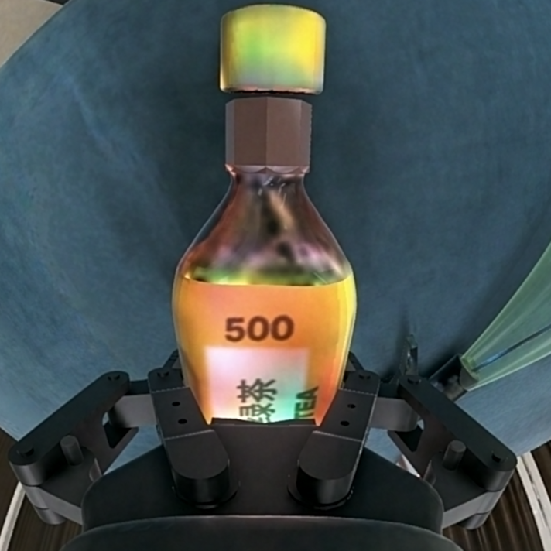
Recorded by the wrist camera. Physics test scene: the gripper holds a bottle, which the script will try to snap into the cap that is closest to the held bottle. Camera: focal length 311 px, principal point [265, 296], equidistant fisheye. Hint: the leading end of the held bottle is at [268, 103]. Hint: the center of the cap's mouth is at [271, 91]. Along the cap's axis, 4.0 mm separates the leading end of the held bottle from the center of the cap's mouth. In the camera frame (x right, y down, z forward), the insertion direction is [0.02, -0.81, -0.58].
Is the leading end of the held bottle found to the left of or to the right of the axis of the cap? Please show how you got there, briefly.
Leading end at [268, 103], cap at [271, 91]
Gap along the axis ≈ 4.0 mm
Pushed straight in, it lands at [268, 91]
Its miss has a component of 2.7 px to the left
Scale that way ≈ 3.11 px/mm
Offset = 2.7 / 3.11 = 0.9 mm
=> left

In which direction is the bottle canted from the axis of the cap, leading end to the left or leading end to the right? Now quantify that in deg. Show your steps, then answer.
Leading end at [268, 103]
50 mm back along its center line: [265, 246]
If it were straight, that would be at [265, 239]
The difference has a component of 0.7 px to the right
At about 2.73 px/mm, that's 0.7 / 2.73 = 0.3 mm
Its tail end leans asin(0.3 / 50) = 0° that way
=> 0°

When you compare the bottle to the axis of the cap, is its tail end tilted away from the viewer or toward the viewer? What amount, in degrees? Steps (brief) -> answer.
If it were straight, the bottle would be seen about 90° from end-on
It's seen about 82° from end-on
Its tail end leans 90 - 82 = 8° toward the viewer, so its leading end points away from the viewer
=> 8° toward
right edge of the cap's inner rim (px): [315, 94]
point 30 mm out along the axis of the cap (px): [269, 176]
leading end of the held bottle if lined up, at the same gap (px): [271, 103]
